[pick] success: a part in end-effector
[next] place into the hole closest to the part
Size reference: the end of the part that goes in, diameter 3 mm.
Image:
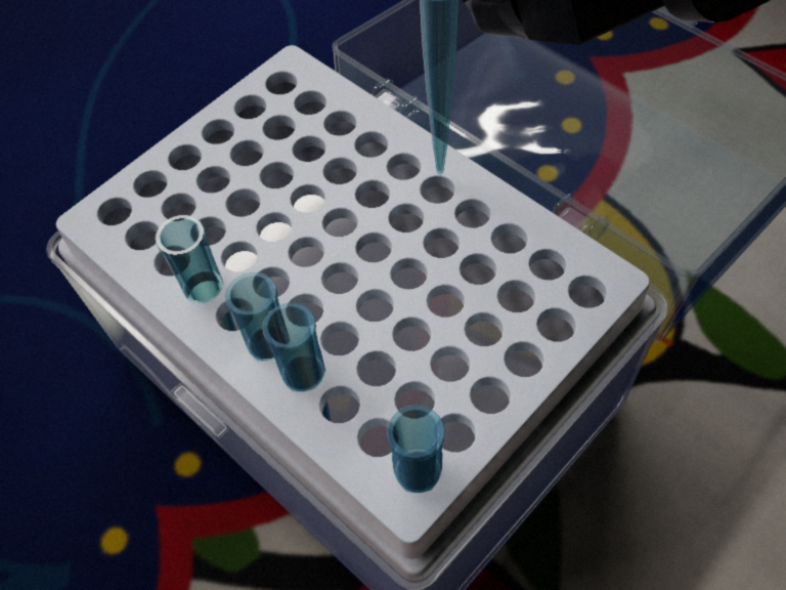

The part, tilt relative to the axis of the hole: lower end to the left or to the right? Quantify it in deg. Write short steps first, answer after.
Lower end at [440, 172]
30 mm back along its center line: [439, 75]
If it were straight, that would be at [438, 75]
The difference has a component of 0.7 px to the right
At about 5.04 px/mm, that's 0.7 / 5.04 = 0.1 mm
Its back end leans asin(0.1 / 30) = 0° that way
=> 0 degrees
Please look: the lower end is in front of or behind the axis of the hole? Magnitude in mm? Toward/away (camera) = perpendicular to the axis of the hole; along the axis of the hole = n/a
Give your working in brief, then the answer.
Lower end at [440, 172], hole at [437, 189]
Gap along the axis ≈ 2.3 mm
Pushed straight in, it lands at [440, 178]
Its miss has a component of 10.4 px away from the viewer
Scale that way ≈ 3.43 px/mm
Offset = 10.4 / 3.43 = 3.0 mm
=> Behind, 3.0 mm
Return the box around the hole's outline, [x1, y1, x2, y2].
[420, 175, 454, 202]
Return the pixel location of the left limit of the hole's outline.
[420, 189]
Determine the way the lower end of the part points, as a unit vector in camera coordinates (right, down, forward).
[0.05, 0.52, 0.85]
